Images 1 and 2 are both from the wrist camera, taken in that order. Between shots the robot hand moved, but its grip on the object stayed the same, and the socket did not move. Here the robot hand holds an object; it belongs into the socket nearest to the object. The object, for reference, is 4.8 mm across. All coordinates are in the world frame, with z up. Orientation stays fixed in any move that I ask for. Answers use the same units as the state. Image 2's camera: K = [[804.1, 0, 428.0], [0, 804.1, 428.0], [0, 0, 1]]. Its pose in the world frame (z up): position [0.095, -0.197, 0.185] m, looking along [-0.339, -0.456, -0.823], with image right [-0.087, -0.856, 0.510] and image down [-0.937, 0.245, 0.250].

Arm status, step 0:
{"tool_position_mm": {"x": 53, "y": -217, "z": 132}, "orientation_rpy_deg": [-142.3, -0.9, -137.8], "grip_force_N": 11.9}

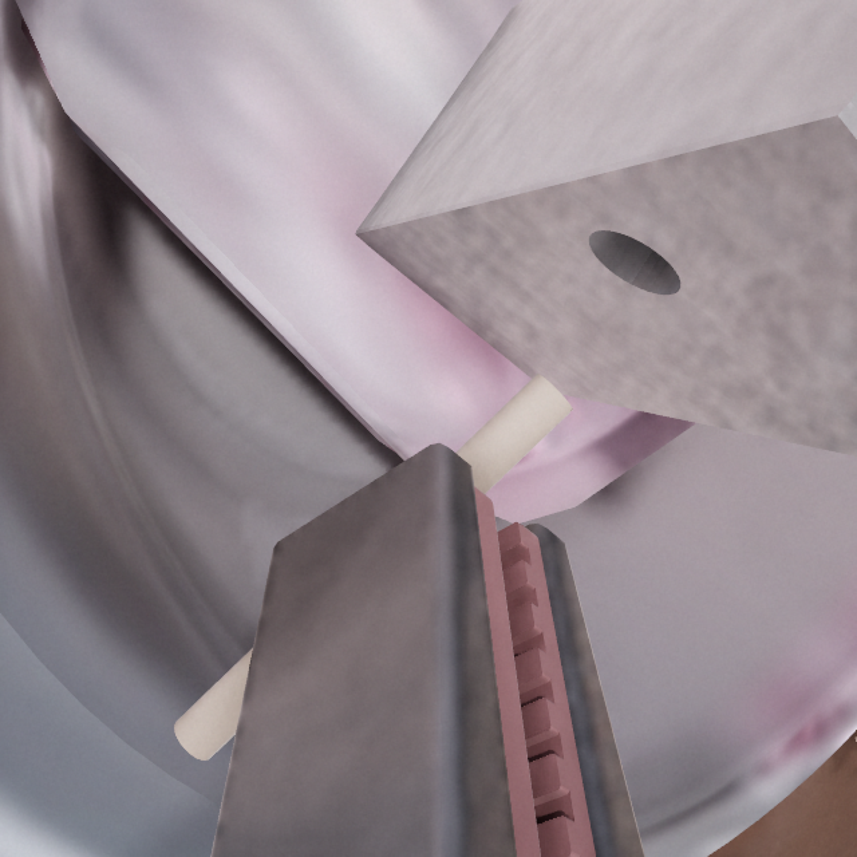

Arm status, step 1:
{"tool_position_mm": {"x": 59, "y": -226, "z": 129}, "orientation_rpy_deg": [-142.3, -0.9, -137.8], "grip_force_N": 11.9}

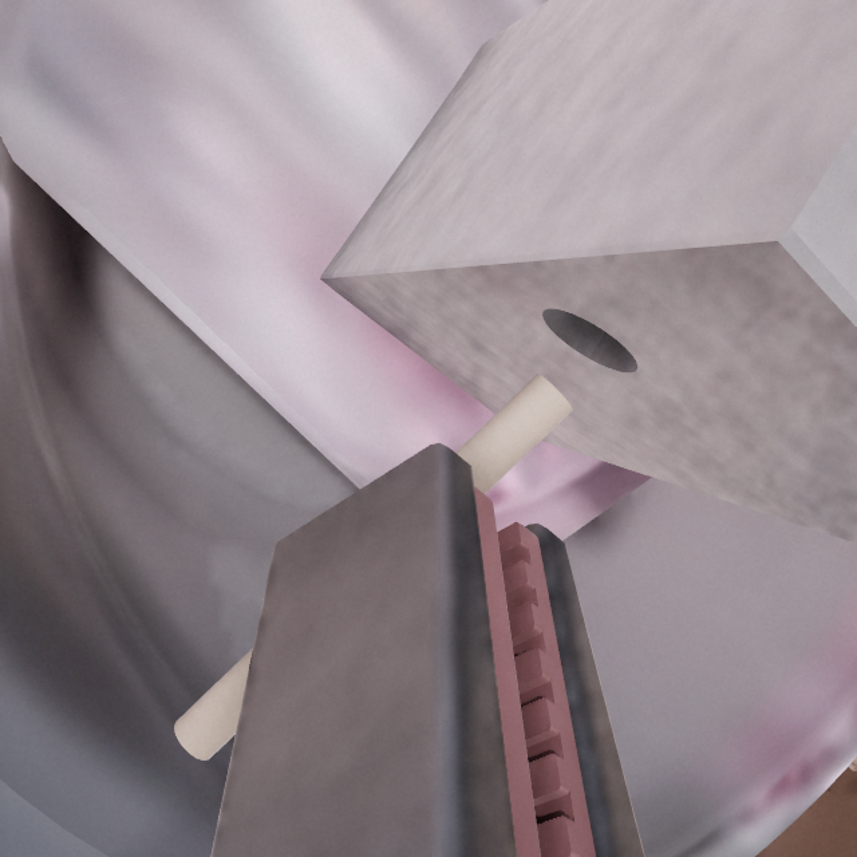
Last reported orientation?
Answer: [-142.3, -0.9, -137.8]
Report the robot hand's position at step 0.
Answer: {"x": 53, "y": -217, "z": 132}
